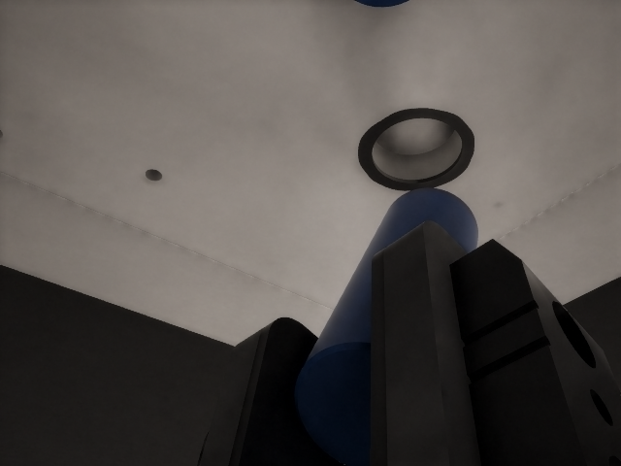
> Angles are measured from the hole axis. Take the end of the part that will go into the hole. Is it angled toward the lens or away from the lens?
Away from the lens

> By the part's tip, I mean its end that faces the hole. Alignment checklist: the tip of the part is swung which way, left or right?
right

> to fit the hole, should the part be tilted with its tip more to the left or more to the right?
left
